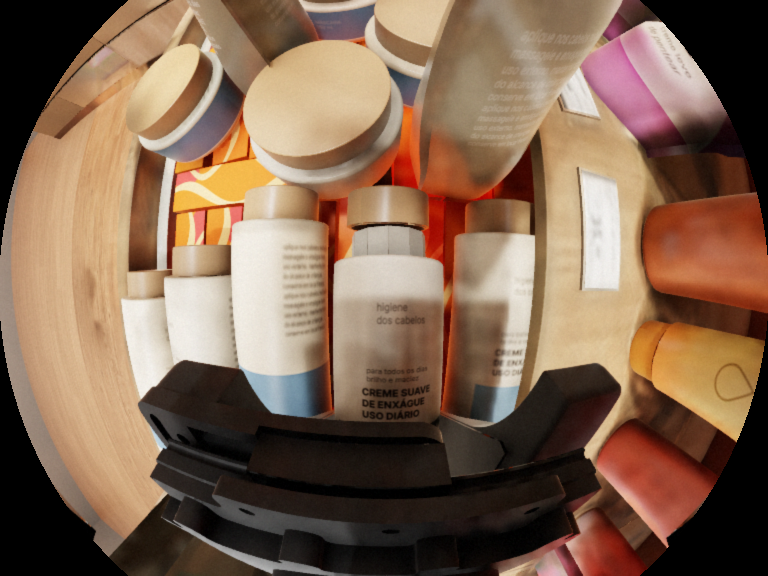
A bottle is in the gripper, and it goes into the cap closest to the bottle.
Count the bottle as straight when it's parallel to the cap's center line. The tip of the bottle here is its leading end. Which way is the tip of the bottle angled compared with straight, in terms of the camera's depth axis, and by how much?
Away from the camera, 10°
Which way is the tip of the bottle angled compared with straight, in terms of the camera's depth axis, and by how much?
Away from the camera, 10°
